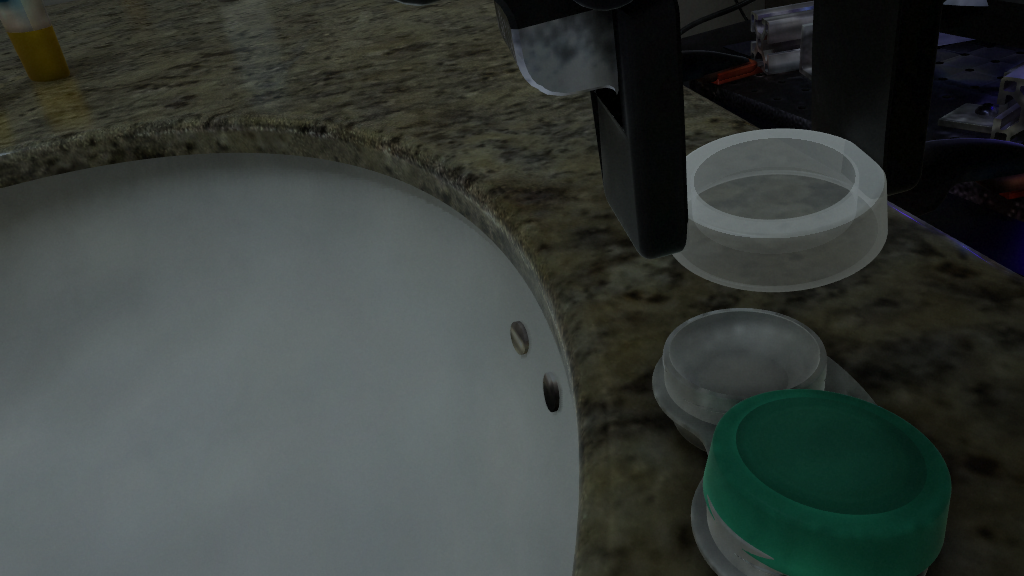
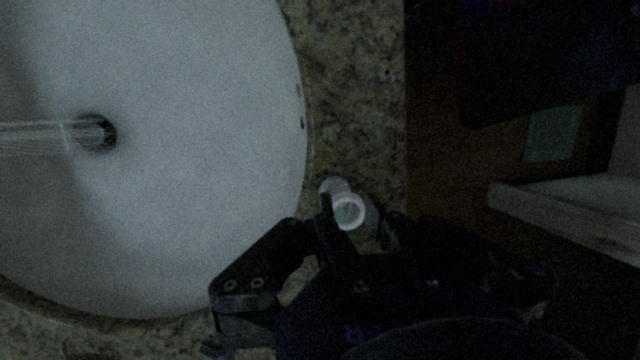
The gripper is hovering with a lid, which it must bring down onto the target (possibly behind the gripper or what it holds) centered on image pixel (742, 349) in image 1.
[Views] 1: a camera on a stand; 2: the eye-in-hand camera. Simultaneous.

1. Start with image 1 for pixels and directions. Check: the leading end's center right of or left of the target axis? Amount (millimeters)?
4.2 mm right

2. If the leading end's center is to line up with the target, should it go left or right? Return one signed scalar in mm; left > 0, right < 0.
4.2

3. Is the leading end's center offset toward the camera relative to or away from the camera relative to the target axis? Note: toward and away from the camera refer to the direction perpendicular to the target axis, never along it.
toward

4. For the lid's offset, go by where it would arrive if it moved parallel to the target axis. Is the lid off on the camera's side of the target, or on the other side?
the camera's side

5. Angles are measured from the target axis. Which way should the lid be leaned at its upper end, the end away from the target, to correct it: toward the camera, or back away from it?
Back away from it

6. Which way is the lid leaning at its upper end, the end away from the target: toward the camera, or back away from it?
Toward the camera
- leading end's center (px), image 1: (771, 226)
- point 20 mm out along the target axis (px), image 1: (743, 247)
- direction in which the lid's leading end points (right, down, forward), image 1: [0.19, 0.78, 0.60]
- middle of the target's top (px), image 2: (336, 194)
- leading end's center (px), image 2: (345, 209)
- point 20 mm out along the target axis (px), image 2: (340, 201)
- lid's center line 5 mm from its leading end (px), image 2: (346, 212)
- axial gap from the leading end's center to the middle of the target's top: 25.6 mm
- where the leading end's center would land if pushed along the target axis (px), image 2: (338, 199)
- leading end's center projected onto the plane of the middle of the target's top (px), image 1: (768, 362)

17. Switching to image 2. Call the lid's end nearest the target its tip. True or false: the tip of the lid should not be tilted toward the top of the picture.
True

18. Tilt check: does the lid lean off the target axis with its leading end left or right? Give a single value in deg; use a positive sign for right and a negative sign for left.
4

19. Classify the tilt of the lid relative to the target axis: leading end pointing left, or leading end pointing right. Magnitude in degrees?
4° right
